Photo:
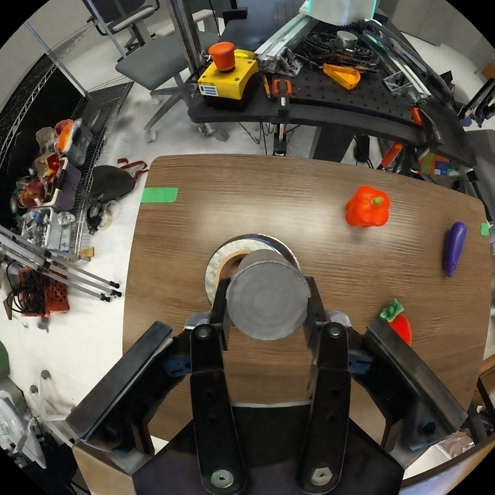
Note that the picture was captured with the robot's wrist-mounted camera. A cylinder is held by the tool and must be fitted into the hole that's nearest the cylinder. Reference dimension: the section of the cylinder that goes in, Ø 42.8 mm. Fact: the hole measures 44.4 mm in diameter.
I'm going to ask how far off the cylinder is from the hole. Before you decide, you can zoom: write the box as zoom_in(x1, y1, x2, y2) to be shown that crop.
zoom_in(230, 190, 400, 360)
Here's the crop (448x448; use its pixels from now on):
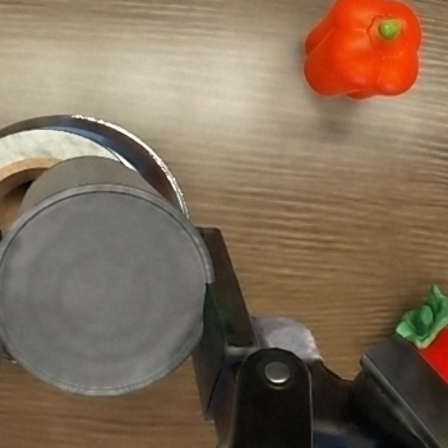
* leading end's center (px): (89, 227)
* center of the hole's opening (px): (41, 238)
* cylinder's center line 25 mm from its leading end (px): (93, 248)
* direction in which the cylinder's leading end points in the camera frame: [0.04, -0.07, 1.00]
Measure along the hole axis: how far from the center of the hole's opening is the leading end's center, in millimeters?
Hard to tell when looking along the axis: probably 0 to 9 mm. A side view would settle it.
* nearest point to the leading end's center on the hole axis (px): (39, 238)
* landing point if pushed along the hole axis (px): (90, 228)
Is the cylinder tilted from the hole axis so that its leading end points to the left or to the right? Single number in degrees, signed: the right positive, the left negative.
-3
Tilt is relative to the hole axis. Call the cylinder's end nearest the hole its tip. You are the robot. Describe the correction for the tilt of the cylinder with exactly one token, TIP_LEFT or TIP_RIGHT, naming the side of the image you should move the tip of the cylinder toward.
TIP_RIGHT
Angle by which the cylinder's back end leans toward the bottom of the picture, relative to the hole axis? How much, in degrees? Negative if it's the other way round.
14
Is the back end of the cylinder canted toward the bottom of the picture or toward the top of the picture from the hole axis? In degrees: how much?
14° down
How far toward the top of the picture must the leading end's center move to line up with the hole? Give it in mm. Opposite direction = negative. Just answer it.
-3
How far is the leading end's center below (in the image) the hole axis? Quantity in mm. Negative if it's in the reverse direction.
-3
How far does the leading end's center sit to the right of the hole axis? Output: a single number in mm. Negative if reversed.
15
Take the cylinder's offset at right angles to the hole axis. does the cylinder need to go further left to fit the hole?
yes
